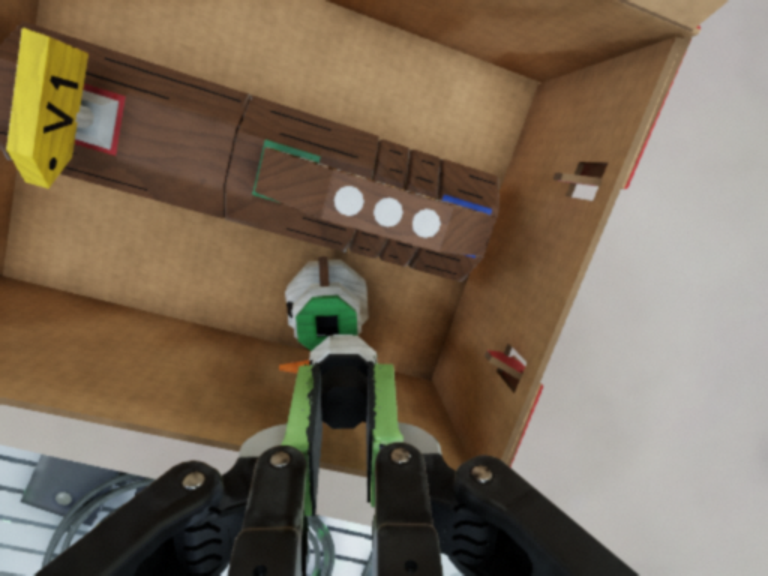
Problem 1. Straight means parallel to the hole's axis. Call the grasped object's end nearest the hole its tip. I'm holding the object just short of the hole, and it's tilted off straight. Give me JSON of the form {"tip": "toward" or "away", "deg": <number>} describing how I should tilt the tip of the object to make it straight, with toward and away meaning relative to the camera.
{"tip": "away", "deg": 9}
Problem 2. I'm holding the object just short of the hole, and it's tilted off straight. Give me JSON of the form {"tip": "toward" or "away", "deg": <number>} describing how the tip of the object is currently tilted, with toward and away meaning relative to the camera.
{"tip": "toward", "deg": 9}
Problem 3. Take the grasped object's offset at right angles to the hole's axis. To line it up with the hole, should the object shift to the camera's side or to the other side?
the camera's side
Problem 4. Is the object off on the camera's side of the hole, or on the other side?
the other side
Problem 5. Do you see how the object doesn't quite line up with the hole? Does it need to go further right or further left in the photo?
It needs to go further left.
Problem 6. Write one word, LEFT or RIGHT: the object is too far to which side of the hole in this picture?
RIGHT
